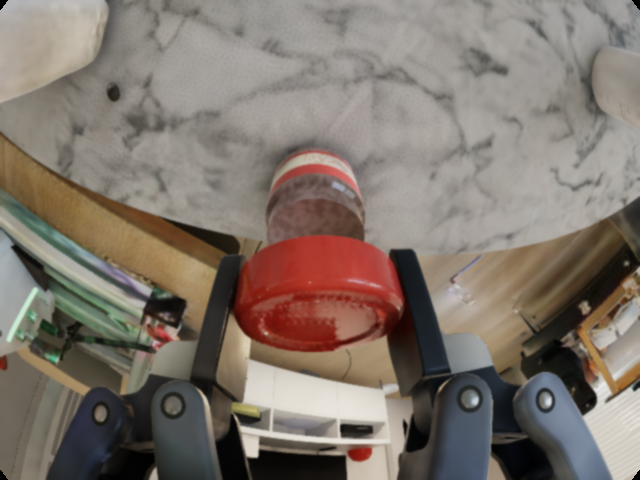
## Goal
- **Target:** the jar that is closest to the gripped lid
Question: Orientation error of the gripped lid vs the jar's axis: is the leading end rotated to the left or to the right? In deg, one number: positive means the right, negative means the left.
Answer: -1
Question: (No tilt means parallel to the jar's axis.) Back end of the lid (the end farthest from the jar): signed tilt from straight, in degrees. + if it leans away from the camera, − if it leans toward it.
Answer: 10°
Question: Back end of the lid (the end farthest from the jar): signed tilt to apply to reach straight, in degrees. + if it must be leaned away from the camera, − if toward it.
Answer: -10°
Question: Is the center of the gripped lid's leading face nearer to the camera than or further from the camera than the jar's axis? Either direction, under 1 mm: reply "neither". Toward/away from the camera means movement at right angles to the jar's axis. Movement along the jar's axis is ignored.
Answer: Nearer
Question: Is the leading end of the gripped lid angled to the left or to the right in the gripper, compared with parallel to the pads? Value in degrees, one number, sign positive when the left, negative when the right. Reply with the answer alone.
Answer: 1
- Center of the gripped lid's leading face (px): (317, 286)
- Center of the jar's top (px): (315, 241)
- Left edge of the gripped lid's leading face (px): (241, 288)
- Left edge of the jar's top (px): (266, 241)
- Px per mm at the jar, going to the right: 2.5
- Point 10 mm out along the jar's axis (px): (316, 257)
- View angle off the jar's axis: 39°
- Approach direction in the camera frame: [-0.02, -0.63, 0.77]
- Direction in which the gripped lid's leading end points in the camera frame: [-0.04, -0.76, 0.65]
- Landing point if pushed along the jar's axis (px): (316, 216)
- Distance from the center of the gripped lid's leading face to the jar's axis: 11.8 mm
